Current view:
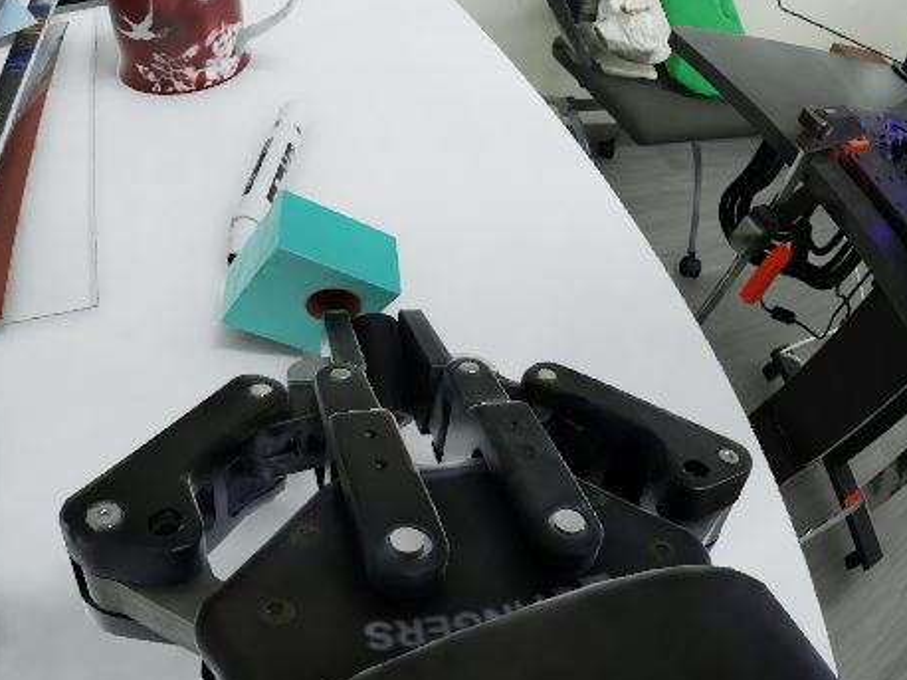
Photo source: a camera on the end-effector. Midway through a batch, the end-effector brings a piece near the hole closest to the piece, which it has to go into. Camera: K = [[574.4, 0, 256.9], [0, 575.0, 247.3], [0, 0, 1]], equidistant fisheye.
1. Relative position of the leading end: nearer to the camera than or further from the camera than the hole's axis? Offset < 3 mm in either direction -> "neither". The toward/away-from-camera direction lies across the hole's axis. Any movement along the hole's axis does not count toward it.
Nearer
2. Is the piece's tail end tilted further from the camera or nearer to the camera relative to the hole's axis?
Further
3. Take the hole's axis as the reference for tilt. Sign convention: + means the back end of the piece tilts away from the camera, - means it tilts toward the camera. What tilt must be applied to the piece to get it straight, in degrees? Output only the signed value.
-5
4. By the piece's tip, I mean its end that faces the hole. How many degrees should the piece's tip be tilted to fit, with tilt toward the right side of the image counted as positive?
5°
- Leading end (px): (371, 325)
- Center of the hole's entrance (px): (333, 306)
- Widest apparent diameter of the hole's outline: 56 px
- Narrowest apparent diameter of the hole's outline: 34 px
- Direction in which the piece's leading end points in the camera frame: [-0.01, -0.78, 0.62]
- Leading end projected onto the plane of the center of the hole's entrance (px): (370, 296)
